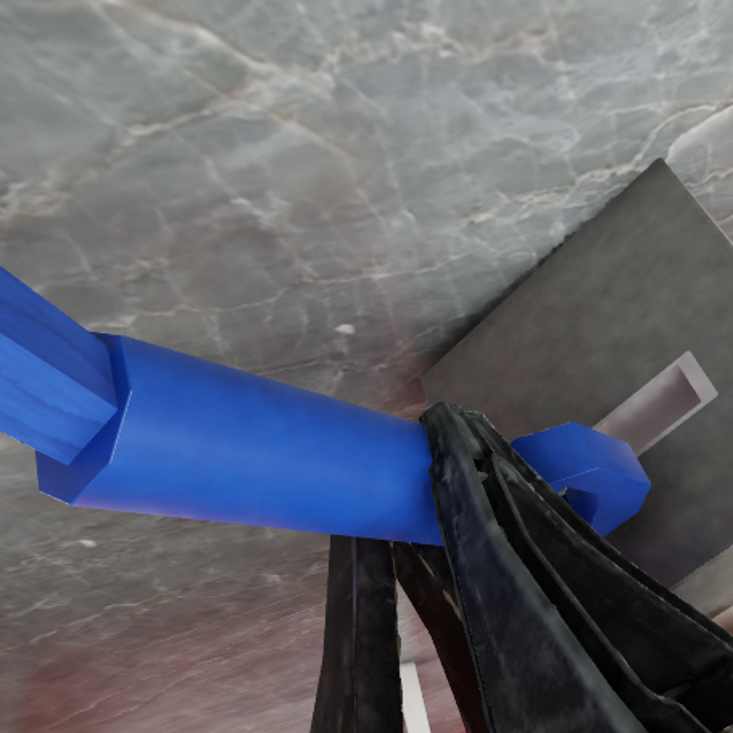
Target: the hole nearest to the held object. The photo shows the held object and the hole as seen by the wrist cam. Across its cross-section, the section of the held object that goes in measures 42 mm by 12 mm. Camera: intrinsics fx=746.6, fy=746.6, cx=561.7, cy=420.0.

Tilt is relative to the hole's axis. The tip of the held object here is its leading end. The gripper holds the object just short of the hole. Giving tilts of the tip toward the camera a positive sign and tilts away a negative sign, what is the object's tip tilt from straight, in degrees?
-6°

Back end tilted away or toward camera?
toward

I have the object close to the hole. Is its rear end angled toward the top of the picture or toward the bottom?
Bottom

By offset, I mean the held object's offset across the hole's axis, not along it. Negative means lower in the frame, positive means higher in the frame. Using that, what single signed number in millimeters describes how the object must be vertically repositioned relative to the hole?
+23 mm
